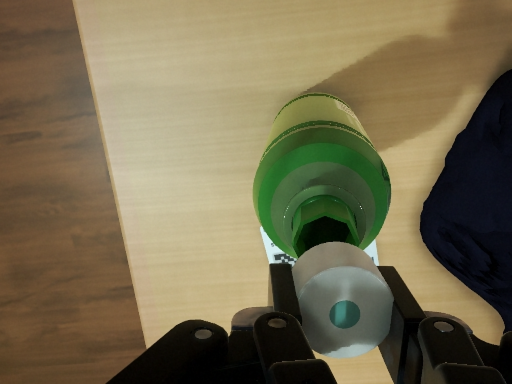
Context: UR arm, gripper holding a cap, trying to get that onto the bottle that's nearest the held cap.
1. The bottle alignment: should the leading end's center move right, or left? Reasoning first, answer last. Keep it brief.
Leading end at (333, 283), bottle at (325, 243)
Gap along the axis ≈ 21.2 mm
Pushed straight on, it lands at (330, 256)
Its miss has a component of 3.2 px right
Scale that way ≈ 2.75 px/mm
Offset = 3.2 / 2.75 = 1.2 mm
Final answer: left
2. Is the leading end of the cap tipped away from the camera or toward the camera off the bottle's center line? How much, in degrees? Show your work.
If it were straight, the cap would be seen about 28° from end-on
It's seen about 27° from end-on
Its tail end leans 28 - 27 = 1° toward the camera, so its leading end points away from the camera
Final answer: away, 1°
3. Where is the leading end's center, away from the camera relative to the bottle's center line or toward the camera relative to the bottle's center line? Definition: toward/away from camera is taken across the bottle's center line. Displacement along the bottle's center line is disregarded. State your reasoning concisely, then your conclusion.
Leading end at (333, 283), bottle at (325, 243)
Gap along the axis ≈ 21.2 mm
Pushed straight on, it lands at (330, 256)
Its miss has a component of 12.9 px away from the camera
Scale that way ≈ 2.5 px/mm
Offset = 12.9 / 2.5 = 5.2 mm
Final answer: away
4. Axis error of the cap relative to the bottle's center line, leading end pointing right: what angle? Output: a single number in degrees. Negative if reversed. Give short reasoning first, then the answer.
Leading end at (333, 283)
20 mm back along its center line: (344, 313)
If it were straight, that would be at (336, 316)
The difference has a component of 7.8 px right
At about 3.47 px/mm, that's 7.8 / 3.47 = 2.2 mm
Its tail end leans asin(2.2 / 20) = 6° that way, so its leading end points left
Final answer: -6
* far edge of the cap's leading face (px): (337, 324)
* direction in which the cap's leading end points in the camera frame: [-0.02, -0.26, 0.96]
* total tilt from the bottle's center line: 7°
